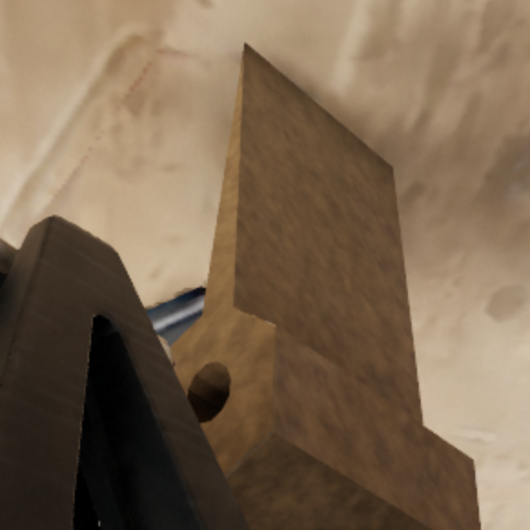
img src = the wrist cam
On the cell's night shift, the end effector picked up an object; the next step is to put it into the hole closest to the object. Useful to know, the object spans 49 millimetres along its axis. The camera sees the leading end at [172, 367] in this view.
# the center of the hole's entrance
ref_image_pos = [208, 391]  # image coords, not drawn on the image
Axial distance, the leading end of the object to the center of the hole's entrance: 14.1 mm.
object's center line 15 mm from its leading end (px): [82, 310]
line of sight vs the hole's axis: 49°
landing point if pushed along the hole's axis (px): [254, 417]
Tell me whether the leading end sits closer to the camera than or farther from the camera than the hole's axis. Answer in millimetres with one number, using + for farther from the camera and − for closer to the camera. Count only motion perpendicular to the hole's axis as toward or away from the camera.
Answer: -9.2
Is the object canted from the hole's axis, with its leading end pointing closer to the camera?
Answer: no
